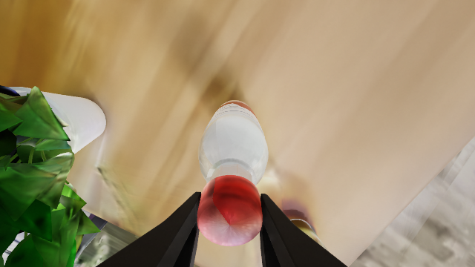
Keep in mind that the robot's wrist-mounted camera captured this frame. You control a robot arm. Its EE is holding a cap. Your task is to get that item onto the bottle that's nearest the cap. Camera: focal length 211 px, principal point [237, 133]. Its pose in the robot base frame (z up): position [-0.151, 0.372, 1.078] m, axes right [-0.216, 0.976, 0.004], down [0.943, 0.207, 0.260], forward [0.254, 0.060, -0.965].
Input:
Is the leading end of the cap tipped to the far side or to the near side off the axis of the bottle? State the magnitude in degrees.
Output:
Near side, 10°

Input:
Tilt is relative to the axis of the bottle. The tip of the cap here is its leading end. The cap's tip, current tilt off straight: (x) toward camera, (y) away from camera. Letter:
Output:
x

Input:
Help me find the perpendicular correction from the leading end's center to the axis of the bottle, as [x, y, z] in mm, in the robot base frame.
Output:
[0.3, -0.1, 0.0]

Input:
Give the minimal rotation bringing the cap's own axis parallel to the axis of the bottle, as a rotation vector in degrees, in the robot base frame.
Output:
[2, -10, 0]
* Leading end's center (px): [230, 199]
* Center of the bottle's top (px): [230, 194]
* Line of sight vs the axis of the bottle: 31°
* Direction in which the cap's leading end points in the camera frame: [-0.01, -0.42, 0.91]
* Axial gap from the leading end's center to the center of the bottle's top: 5.2 mm
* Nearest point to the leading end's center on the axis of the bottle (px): [230, 199]
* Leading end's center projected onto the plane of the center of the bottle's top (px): [231, 194]
